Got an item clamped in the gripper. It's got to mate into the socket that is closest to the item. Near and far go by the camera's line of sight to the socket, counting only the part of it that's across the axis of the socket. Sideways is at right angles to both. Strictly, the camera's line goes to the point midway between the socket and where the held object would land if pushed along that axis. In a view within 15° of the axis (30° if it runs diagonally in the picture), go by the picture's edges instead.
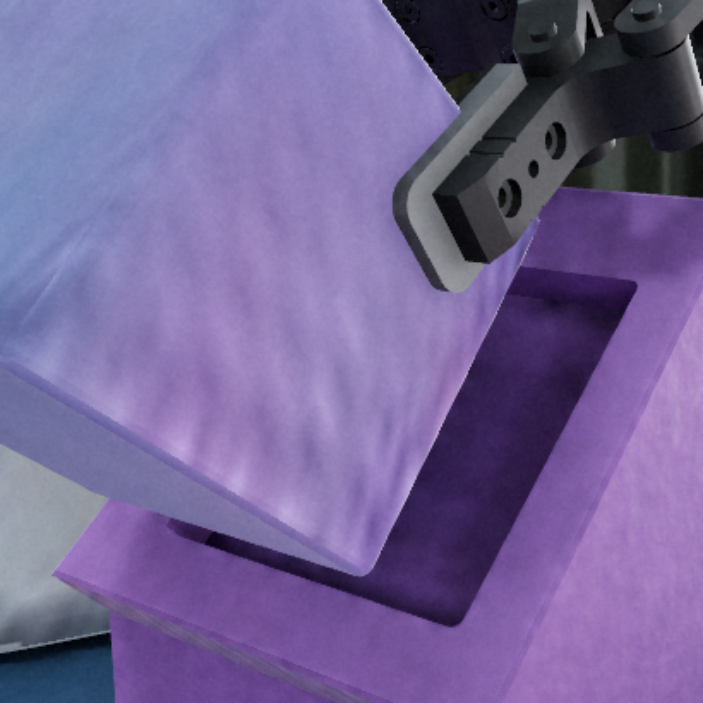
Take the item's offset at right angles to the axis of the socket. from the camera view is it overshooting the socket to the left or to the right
to the left

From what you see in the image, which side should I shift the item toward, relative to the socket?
The right

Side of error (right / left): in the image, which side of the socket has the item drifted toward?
Left

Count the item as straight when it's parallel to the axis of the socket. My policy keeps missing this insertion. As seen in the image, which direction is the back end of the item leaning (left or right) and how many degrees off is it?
Left, 7 degrees

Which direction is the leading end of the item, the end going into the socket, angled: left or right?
right

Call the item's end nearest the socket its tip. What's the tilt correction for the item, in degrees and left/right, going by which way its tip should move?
7° left

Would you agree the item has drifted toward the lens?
No

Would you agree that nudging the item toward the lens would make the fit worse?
No

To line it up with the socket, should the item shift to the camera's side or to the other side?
the camera's side

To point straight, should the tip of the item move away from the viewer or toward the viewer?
toward

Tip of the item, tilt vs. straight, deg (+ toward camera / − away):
-2°

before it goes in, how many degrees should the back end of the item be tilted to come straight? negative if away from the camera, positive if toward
-2°
